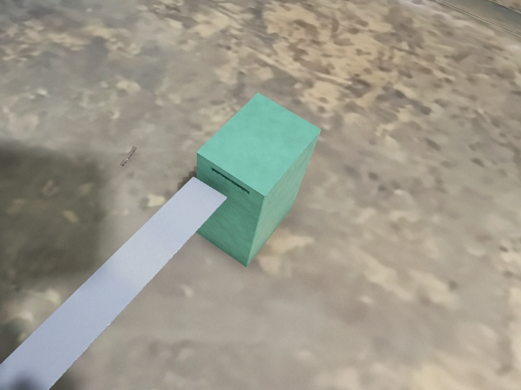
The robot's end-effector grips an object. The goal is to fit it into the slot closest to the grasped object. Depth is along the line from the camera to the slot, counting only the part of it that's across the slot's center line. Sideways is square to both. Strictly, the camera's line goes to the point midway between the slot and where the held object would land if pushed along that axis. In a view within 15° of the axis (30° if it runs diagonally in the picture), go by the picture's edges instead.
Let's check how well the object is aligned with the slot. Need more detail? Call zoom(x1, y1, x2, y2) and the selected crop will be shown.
zoom(110, 120, 320, 330)
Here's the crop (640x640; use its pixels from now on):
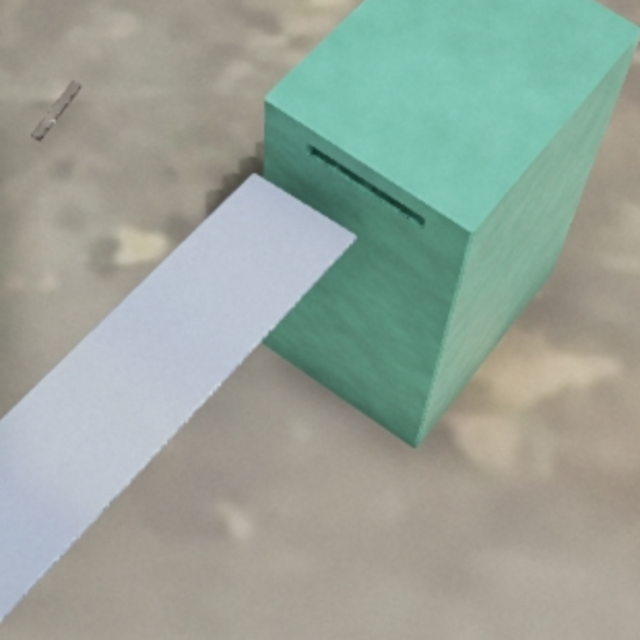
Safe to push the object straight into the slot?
Not yet. Roll the object 5° clockwise, as seen from its rear end. Move the object 4.5 mm right and 9.1 mm to the near side. Then guide it straight in.
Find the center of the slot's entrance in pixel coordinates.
(364, 185)
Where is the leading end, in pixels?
(304, 205)
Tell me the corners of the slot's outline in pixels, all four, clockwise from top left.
(306, 141), (425, 219), (423, 229), (305, 153)
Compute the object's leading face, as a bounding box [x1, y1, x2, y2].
[254, 172, 355, 238]
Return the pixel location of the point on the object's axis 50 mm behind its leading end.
(68, 446)
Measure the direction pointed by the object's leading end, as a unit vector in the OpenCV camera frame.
[0.57, -0.65, 0.50]
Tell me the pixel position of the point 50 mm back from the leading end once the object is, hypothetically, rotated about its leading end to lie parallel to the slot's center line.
(73, 448)
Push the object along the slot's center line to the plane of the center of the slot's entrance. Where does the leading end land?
(322, 186)
